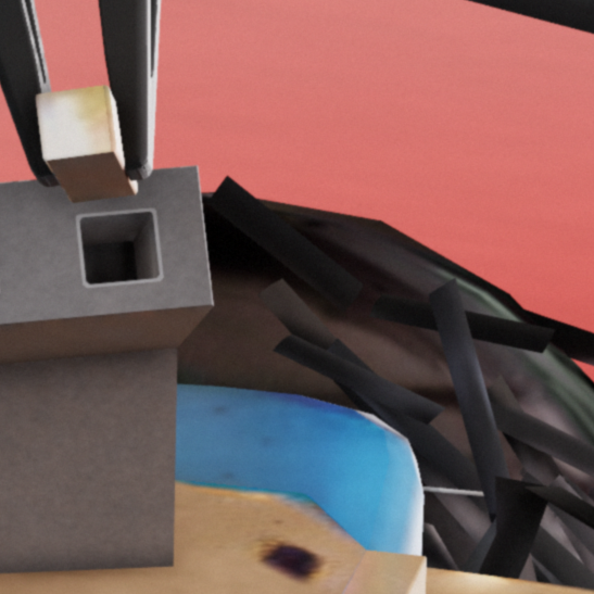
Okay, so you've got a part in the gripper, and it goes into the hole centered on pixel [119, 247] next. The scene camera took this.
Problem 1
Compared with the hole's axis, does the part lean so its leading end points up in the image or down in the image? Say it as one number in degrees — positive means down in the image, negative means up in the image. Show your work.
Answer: Leading end at (100, 168)
30 mm back along its center line: (85, 140)
If it were straight, that would be at (120, 132)
The difference has a component of 8.4 px down in the image
At about 6.48 px/mm, that's 8.4 / 6.48 = 1.3 mm
Its tail end leans asin(1.3 / 30) = 2° that way, so its leading end points up in the image
Answer: -2
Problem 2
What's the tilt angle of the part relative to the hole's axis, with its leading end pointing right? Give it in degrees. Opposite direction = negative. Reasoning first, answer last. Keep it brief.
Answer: Leading end at (100, 168)
30 mm back along its center line: (85, 140)
If it were straight, that would be at (120, 132)
The difference has a component of 34.3 px left
At about 6.56 px/mm, that's 34.3 / 6.56 = 5.2 mm
Its tail end leans asin(5.2 / 30) = 10° that way, so its leading end points right
Answer: 10
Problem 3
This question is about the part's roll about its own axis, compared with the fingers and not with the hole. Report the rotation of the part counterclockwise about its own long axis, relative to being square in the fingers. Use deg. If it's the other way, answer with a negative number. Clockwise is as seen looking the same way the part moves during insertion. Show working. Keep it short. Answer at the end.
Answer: Across its leading end, its midline runs from (66, 173) to (134, 164)
Square in the fingers, that would run from (66, 174) to (134, 163)
So it's rolled about 2° clockwise
Answer: -2
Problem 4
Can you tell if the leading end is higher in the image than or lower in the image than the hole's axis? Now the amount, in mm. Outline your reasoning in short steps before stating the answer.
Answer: Leading end at (100, 168), hole at (119, 247)
Gap along the axis ≈ 5.7 mm
Pushed straight in, it lands at (97, 175)
Its miss has a component of 72.3 px up in the image
Scale that way ≈ 6.13 px/mm
Offset = 72.3 / 6.13 = 11.8 mm
Answer: Higher, 11.8 mm
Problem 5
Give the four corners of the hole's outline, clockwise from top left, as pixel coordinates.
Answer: (79, 217), (152, 211), (159, 277), (86, 284)
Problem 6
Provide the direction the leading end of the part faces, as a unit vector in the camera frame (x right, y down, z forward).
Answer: [0.05, 0.09, 0.99]
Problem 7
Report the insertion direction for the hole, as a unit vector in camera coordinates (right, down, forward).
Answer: [-0.13, 0.13, 0.98]
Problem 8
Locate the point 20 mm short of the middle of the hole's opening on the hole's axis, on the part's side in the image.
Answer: (132, 227)
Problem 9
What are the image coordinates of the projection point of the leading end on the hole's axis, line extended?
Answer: (123, 242)
